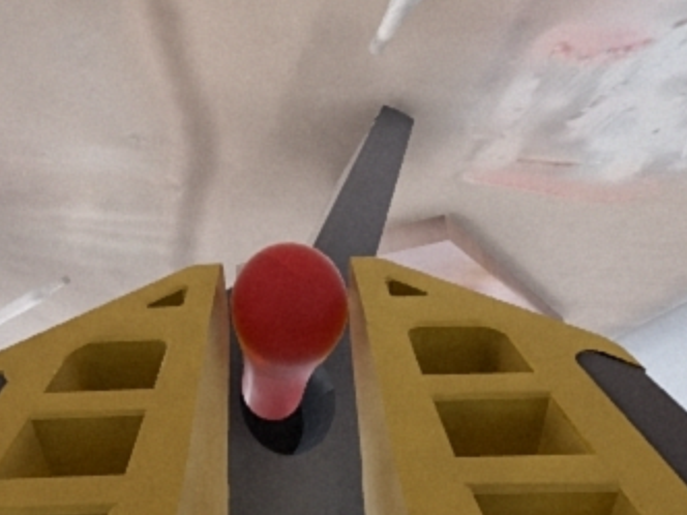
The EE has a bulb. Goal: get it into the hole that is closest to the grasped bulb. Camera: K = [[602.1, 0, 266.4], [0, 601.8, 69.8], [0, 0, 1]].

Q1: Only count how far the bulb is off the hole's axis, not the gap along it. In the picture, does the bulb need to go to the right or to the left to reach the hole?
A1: It needs to go to the right.
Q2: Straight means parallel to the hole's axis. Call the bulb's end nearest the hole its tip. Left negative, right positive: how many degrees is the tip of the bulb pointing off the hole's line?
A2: 7°
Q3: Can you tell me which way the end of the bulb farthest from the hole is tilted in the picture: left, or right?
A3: Left
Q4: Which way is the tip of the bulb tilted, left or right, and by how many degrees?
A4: Right, 7 degrees
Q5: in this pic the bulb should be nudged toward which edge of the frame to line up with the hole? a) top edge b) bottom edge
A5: b
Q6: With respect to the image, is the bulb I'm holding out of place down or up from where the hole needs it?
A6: up
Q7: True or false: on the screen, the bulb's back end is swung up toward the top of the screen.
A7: True
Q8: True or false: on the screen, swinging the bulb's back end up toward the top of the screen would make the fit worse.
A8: True
